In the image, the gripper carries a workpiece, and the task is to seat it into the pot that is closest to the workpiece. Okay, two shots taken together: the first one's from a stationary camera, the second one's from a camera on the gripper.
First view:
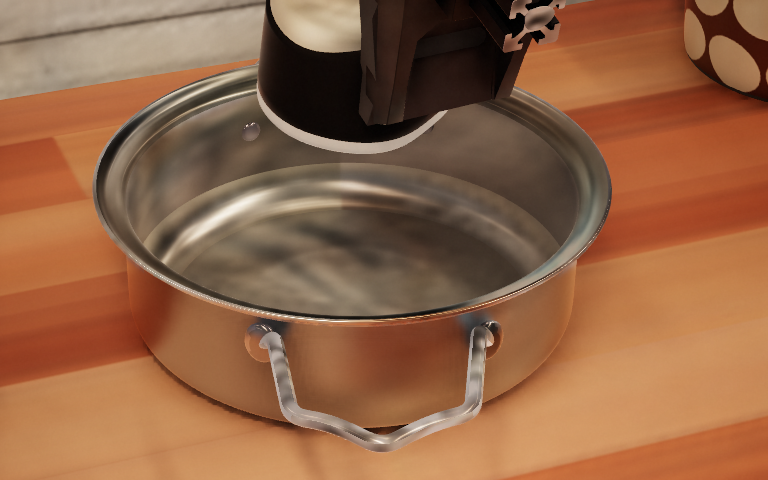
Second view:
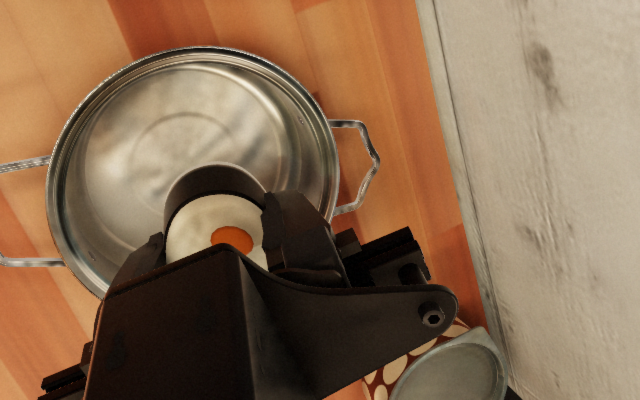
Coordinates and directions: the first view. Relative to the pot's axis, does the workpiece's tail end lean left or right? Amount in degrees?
right, 6 degrees
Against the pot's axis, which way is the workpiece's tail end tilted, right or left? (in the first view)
right
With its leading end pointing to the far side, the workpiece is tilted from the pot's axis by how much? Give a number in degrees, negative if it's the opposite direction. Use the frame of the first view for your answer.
+10
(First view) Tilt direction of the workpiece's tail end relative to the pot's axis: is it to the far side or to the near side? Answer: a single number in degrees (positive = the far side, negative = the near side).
-10
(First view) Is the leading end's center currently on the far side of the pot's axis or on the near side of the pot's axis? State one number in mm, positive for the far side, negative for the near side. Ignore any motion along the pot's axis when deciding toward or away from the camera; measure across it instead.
+1.5
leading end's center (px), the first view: (356, 96)
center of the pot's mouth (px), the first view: (352, 176)
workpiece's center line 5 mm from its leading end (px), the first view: (359, 75)
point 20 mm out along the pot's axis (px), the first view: (353, 83)
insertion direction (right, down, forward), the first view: [-0.02, 0.84, 0.54]
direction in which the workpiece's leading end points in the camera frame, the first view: [-0.13, 0.73, 0.67]
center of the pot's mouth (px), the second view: (204, 195)
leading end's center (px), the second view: (220, 214)
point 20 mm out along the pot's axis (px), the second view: (218, 217)
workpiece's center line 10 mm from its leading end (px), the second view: (222, 230)
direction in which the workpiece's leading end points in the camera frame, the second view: [-0.20, -0.46, 0.87]
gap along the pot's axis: 16.5 mm
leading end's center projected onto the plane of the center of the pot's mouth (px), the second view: (208, 196)
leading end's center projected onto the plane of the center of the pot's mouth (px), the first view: (355, 172)
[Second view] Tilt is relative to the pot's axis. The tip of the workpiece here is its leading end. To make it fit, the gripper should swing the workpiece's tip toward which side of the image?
Left
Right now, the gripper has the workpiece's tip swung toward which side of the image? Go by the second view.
Right
